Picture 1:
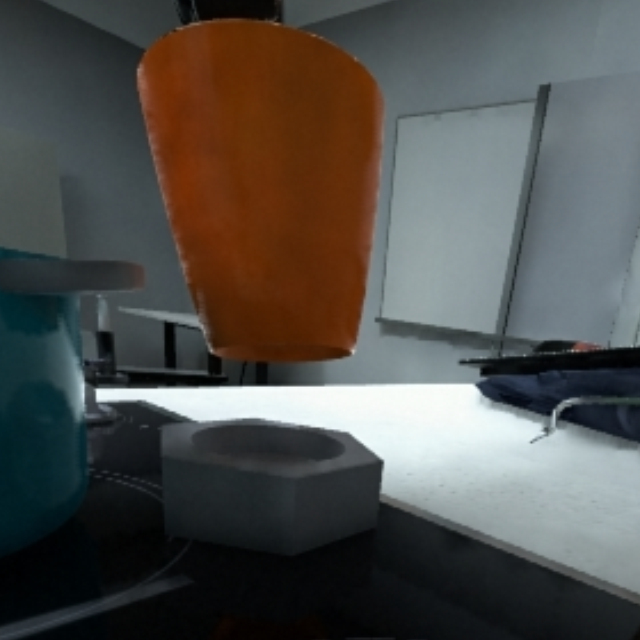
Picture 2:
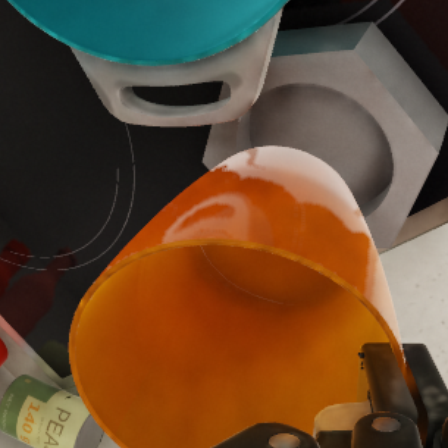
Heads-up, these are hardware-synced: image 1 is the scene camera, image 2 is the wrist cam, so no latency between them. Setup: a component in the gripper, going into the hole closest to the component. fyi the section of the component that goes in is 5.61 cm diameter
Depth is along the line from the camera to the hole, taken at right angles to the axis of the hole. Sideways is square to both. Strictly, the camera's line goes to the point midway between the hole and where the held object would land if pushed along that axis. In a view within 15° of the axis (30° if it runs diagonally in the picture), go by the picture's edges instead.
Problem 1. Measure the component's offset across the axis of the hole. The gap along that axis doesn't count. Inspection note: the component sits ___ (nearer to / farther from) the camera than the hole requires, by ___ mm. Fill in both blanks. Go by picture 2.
Farther from, 3.8 mm

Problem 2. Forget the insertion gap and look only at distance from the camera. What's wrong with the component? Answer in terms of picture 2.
Too far from the camera.

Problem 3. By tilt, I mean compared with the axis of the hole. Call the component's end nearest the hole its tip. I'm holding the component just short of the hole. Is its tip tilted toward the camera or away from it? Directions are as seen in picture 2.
Away from the camera.

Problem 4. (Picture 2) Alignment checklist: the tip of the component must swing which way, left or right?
right

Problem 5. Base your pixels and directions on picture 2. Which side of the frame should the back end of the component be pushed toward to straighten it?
Left

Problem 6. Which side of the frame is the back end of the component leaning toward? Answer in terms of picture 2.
Right
